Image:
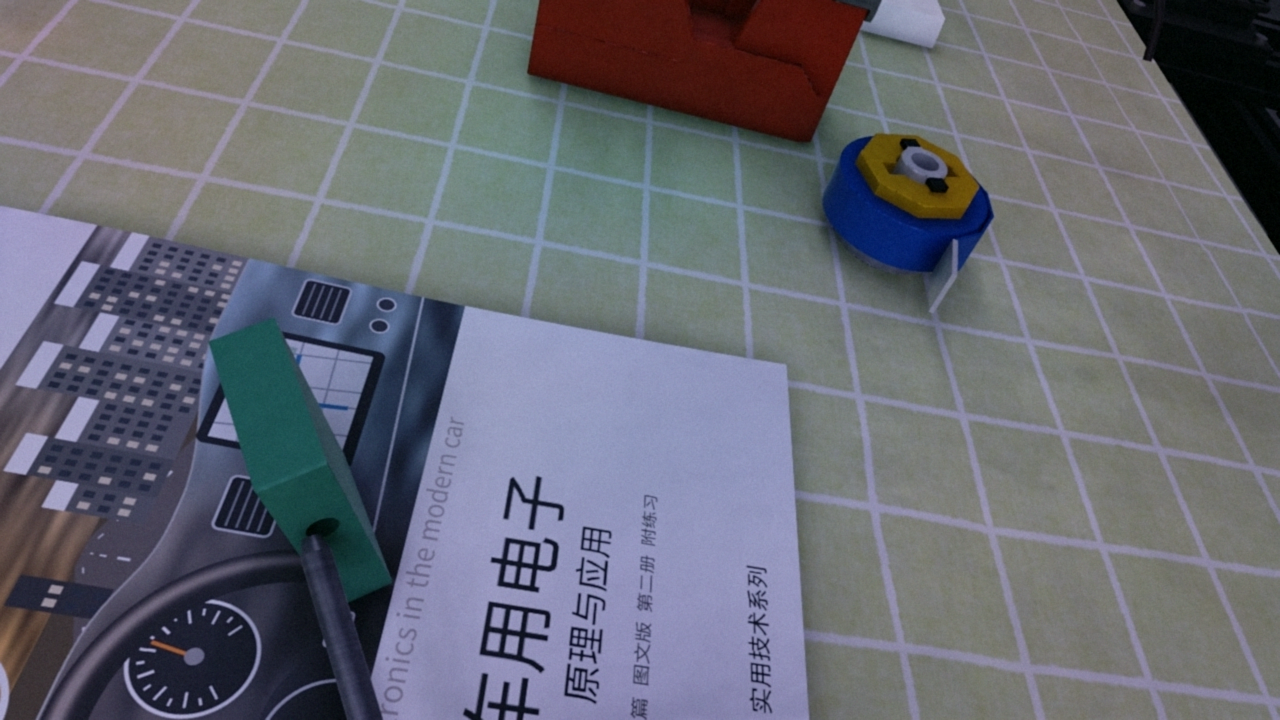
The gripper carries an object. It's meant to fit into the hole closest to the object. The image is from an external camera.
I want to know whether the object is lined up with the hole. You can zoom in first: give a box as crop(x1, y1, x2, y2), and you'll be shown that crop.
crop(200, 480, 400, 680)
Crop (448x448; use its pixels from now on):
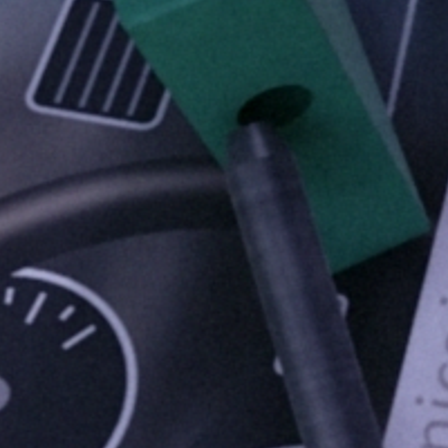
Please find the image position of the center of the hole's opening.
x=275, y=107
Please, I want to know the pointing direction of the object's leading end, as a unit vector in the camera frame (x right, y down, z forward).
[-0.39, -0.86, 0.34]
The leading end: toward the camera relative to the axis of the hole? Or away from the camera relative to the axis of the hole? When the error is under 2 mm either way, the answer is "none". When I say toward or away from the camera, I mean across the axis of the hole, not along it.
none
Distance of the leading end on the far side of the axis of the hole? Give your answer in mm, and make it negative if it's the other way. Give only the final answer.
-1.3
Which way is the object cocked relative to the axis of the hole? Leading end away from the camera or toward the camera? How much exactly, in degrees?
13.7 deg toward
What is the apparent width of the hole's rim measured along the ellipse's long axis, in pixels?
80
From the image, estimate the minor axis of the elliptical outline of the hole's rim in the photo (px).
38
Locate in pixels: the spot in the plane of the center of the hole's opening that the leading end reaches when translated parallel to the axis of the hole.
x=243, y=111
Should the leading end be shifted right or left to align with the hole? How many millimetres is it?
2.6 mm right
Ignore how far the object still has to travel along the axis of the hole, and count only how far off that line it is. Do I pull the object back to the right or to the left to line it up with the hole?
right
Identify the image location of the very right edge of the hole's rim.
x=312, y=94
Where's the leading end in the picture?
x=249, y=130
